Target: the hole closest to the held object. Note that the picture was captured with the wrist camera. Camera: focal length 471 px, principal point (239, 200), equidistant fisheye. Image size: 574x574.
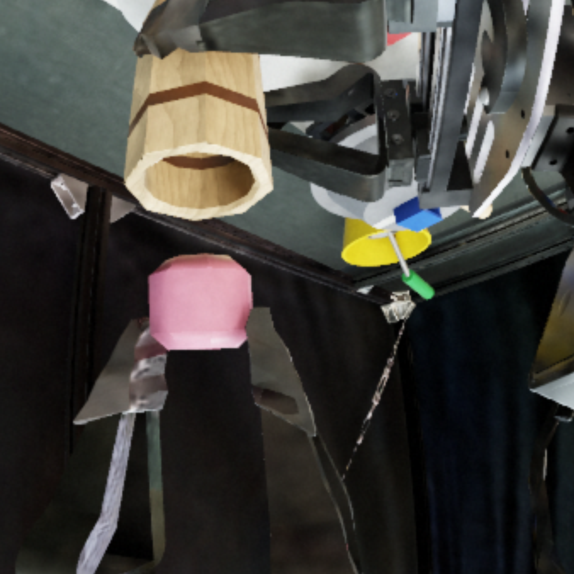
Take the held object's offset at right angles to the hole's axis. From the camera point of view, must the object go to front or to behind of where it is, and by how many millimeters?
To front, 3 mm
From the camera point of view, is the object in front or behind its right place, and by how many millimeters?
Behind, 3 mm
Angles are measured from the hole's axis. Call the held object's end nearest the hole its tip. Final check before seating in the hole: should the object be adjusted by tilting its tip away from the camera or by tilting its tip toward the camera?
It should be adjusted by tilting its tip 11° away from the camera.
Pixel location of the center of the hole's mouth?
(199, 187)
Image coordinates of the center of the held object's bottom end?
(199, 260)
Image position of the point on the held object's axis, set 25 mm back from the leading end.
(203, 349)
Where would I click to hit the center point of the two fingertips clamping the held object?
(204, 313)
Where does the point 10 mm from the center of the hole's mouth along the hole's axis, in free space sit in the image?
(199, 216)
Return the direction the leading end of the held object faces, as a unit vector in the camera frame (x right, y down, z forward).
[-0.05, -0.95, 0.31]
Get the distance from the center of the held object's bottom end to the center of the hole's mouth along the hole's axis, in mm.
23 mm
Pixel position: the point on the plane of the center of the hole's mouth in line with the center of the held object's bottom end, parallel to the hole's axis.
(199, 191)
